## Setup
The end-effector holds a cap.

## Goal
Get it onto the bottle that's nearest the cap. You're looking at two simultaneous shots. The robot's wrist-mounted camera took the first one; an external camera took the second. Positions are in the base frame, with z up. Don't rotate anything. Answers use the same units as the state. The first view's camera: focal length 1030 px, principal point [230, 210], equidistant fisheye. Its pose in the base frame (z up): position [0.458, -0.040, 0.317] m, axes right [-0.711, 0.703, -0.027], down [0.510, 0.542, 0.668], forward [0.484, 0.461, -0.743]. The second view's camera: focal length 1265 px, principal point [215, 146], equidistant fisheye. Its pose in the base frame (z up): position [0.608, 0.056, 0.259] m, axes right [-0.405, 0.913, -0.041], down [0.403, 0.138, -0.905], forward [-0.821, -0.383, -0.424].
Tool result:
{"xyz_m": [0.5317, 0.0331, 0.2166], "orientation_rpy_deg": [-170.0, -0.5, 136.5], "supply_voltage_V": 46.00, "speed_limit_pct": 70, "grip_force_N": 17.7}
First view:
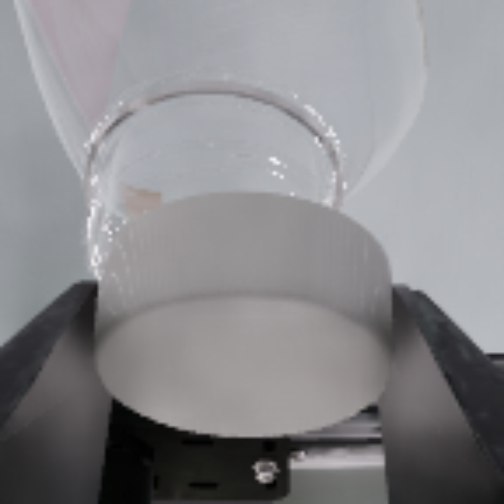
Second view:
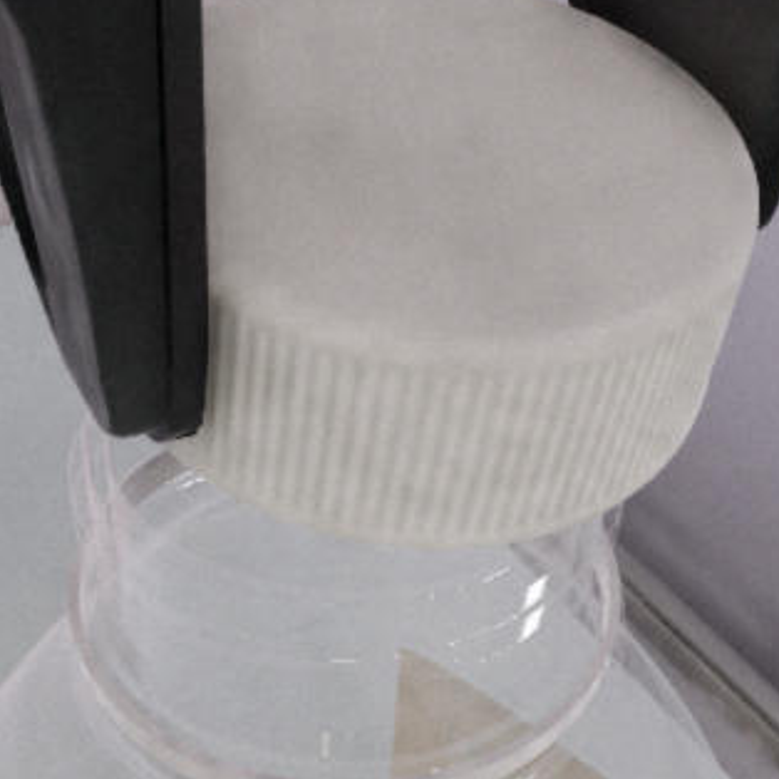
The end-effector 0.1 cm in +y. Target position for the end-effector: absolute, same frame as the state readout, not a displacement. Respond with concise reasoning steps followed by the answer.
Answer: Now at [0.5317, 0.0331, 0.2166]
Move by [0.0000, 0.0010, 0.0000]
x: 0.5317 + 0.0000 = 0.5317
y: 0.0331 + 0.0010 = 0.0341
z: 0.2166 + 0.0000 = 0.2166
Answer: [0.5317, 0.0341, 0.2166]
